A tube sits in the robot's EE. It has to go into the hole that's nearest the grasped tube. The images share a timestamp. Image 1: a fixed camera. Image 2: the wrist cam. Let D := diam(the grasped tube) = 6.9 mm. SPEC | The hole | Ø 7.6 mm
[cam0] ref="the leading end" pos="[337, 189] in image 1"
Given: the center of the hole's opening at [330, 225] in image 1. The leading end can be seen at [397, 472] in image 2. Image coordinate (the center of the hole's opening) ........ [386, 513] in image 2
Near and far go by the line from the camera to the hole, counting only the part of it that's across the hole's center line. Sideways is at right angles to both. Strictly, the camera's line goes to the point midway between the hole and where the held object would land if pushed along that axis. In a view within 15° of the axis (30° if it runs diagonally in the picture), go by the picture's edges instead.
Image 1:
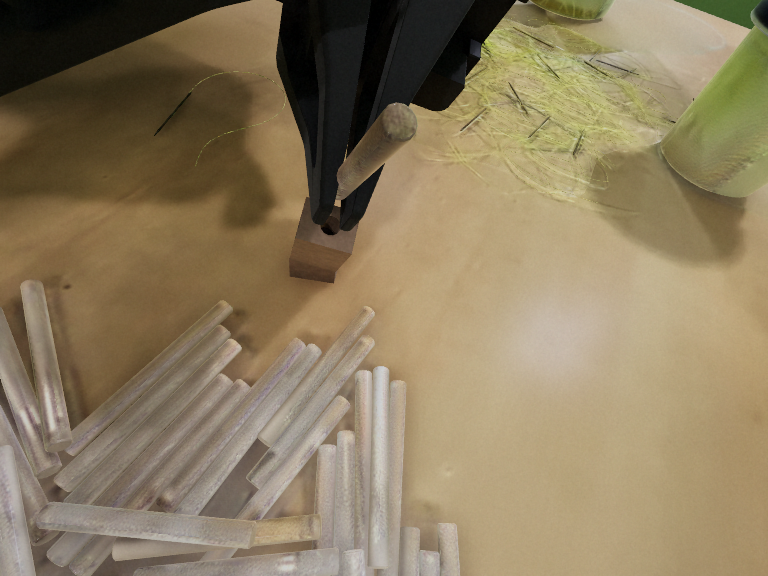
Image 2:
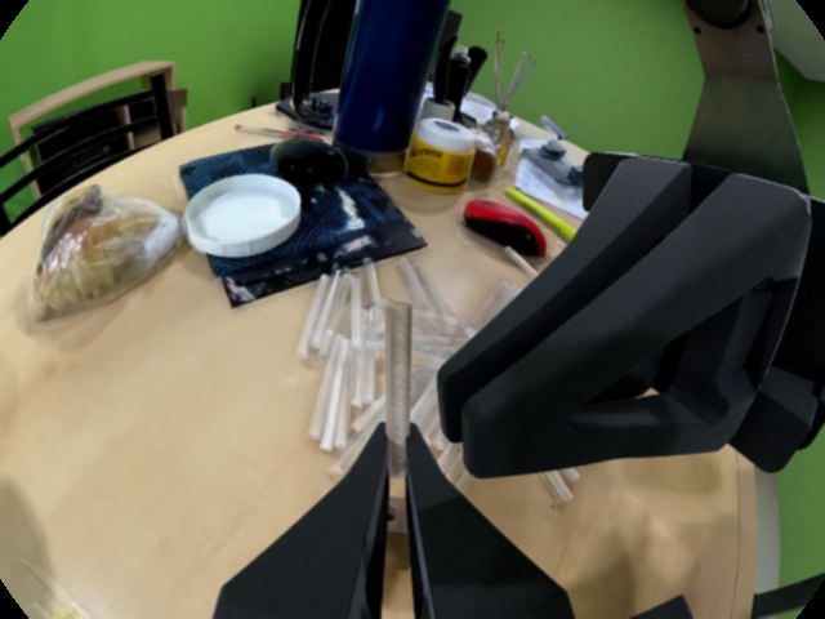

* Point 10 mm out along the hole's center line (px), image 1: [335, 217]
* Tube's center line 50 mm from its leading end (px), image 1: [393, 128]
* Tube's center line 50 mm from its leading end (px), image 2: [398, 317]
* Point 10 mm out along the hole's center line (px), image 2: [387, 498]
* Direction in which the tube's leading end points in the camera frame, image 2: [-0.02, 0.97, 0.24]
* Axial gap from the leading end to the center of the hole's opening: 28.3 mm
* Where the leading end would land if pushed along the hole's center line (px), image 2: [394, 518]
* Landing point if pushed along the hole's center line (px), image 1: [324, 218]
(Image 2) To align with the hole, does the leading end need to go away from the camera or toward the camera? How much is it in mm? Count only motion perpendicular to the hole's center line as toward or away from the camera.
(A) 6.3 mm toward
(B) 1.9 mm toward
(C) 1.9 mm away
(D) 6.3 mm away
C
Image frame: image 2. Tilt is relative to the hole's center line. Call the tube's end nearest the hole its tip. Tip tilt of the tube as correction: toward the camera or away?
As correction, the tip should be tilted 9° away from the camera.
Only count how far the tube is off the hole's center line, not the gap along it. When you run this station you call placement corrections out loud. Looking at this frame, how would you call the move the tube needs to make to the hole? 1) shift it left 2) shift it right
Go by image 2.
1
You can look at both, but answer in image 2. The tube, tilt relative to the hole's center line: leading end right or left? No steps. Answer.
Right
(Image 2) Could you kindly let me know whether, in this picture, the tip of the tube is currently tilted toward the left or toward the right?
The tip is tilted toward the right.
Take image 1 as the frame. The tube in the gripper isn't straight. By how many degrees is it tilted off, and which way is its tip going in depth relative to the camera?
8°, tip away from the camera
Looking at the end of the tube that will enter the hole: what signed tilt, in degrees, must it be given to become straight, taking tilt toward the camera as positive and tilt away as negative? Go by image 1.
8°
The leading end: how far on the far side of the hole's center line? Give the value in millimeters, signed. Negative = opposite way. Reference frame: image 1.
1.2
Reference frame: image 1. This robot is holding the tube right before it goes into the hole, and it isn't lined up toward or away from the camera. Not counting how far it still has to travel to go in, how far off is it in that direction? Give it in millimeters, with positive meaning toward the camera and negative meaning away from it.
-1.2 mm
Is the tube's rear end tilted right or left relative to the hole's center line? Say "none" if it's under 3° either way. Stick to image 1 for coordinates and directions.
Right
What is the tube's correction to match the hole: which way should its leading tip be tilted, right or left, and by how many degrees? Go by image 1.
Right, 5 degrees
